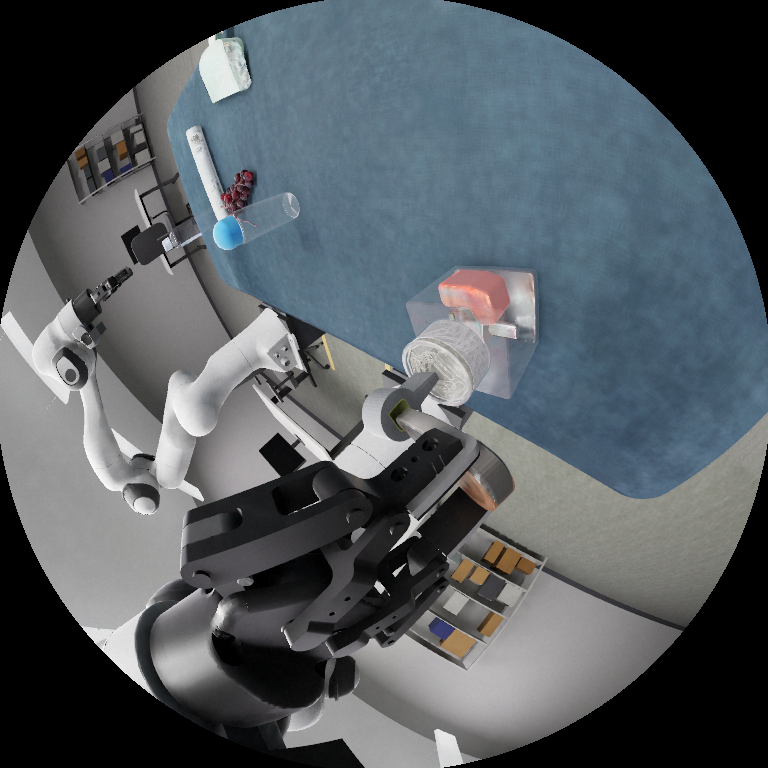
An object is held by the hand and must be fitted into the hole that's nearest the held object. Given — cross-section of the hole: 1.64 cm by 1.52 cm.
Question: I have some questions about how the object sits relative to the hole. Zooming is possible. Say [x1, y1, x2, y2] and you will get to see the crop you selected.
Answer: [380, 360, 480, 460]
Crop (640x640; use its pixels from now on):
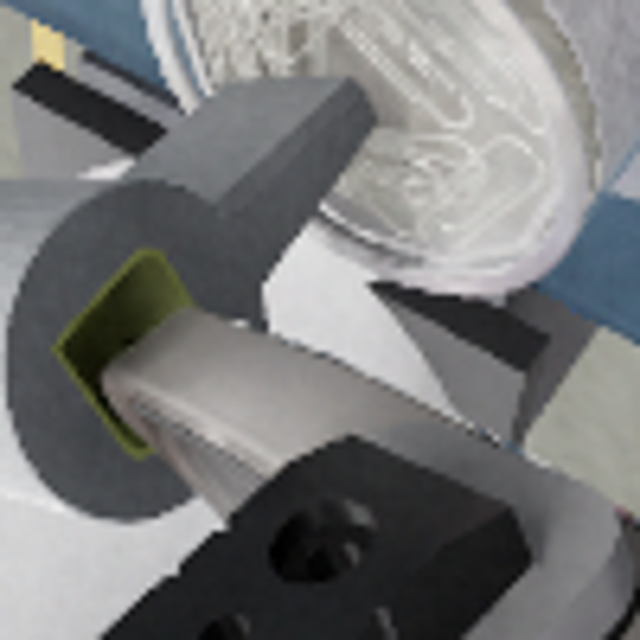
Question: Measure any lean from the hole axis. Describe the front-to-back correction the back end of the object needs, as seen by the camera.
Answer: Leaning away from the camera
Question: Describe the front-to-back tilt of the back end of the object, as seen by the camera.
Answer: Leaning toward the camera
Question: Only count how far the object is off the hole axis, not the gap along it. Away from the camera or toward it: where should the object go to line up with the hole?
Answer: Away from it
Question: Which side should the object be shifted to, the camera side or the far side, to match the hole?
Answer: The far side, 2.4 mm.
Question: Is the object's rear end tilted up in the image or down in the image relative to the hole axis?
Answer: down
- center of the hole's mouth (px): (144, 354)
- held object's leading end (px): (148, 351)
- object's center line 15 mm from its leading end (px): (226, 412)
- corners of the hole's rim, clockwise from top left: (150, 245), (224, 361), (137, 461), (57, 345)
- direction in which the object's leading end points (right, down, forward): [-0.43, -0.29, 0.86]
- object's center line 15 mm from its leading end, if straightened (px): (249, 365)
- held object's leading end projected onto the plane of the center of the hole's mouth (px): (127, 348)
